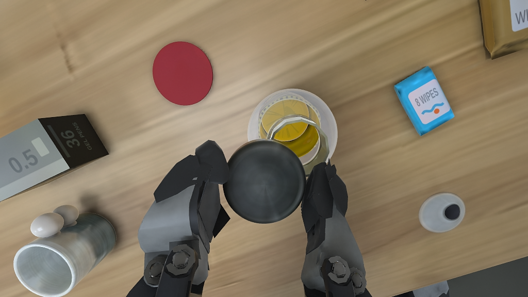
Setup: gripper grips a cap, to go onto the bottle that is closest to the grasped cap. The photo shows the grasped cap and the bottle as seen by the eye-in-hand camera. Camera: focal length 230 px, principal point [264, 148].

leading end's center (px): [263, 175]
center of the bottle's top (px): [298, 149]
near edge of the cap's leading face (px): [259, 138]
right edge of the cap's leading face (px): [300, 172]
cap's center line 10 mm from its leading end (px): [264, 179]
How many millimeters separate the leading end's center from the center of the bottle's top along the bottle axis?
Unclear from nearly end-on: about 6 to 20 mm. A look from the side would help.
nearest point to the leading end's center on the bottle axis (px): [300, 154]
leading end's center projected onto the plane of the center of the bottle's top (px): [264, 169]
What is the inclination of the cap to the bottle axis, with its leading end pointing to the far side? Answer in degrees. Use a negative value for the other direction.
8
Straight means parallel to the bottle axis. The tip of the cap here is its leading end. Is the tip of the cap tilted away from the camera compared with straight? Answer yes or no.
yes
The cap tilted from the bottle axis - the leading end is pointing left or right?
left
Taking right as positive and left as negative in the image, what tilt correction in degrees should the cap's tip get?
6°
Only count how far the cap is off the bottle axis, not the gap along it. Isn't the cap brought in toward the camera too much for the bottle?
No
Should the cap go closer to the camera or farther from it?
Closer
